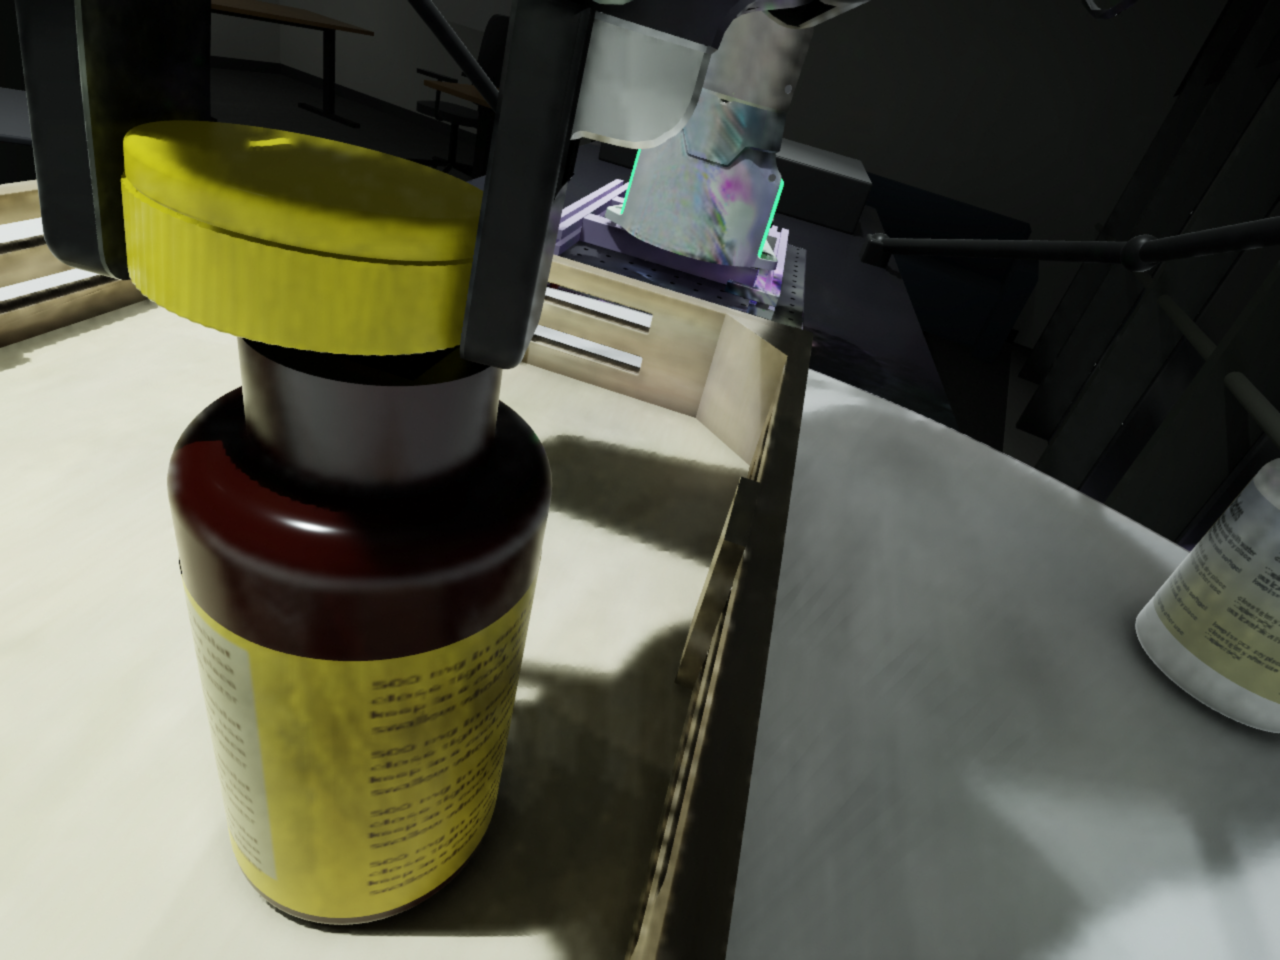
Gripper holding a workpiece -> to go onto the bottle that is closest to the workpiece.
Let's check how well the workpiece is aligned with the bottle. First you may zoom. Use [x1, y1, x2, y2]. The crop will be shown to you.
[0, 0, 700, 700]
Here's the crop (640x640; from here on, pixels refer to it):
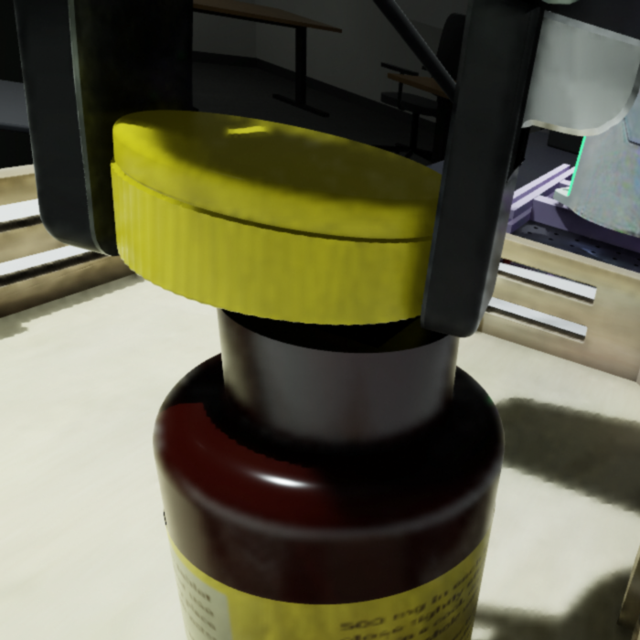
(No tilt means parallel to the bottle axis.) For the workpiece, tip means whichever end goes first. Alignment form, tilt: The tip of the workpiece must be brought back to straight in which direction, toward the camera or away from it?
The tip must be brought back 3.0° away from the camera.
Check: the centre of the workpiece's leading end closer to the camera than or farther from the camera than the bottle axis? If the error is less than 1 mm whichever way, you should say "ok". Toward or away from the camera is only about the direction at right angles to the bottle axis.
Farther
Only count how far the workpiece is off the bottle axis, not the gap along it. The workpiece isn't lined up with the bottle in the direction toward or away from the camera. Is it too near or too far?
Too far
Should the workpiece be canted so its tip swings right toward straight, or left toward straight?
Right
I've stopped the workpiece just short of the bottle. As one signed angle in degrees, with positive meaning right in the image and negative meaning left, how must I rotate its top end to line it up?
-3.5°
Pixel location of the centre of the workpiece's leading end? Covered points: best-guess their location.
[298, 264]
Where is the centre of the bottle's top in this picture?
[346, 297]
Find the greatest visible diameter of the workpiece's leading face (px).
333
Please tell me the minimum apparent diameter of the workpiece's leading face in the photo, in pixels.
100
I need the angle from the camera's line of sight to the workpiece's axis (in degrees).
71.2
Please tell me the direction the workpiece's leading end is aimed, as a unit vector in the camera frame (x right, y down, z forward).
[-0.25, 0.84, 0.48]
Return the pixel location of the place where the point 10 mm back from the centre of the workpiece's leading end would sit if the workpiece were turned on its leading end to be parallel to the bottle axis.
[296, 189]
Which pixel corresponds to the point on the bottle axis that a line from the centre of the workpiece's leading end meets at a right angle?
[347, 275]
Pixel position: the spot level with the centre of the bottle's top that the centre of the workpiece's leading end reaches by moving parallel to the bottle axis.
[299, 287]
